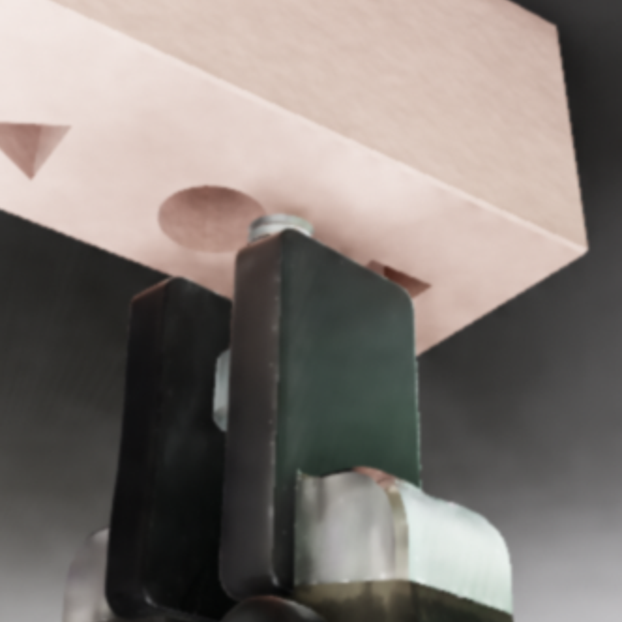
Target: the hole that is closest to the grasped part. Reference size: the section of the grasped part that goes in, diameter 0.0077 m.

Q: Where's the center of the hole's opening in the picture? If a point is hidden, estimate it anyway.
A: (212, 220)
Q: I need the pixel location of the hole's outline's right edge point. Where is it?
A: (268, 223)
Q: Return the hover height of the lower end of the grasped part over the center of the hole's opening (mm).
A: 1 mm
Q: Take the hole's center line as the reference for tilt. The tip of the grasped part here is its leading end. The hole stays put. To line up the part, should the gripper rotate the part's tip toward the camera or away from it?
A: Rotate the tip 7.3° away from the camera.
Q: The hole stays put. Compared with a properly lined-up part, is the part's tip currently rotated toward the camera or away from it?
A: The tip is rotated 7.3° toward the camera.
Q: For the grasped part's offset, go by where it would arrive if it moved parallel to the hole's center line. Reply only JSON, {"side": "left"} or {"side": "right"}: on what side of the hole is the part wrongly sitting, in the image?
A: {"side": "right"}
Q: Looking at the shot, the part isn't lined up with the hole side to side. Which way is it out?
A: Right
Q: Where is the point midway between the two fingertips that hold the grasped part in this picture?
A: (263, 293)
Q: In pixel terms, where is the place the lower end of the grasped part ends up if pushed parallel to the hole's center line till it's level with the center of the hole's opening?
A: (281, 226)
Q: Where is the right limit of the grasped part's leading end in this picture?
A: (314, 232)
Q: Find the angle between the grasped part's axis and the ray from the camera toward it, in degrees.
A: 60.4°
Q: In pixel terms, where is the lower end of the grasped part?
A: (280, 230)
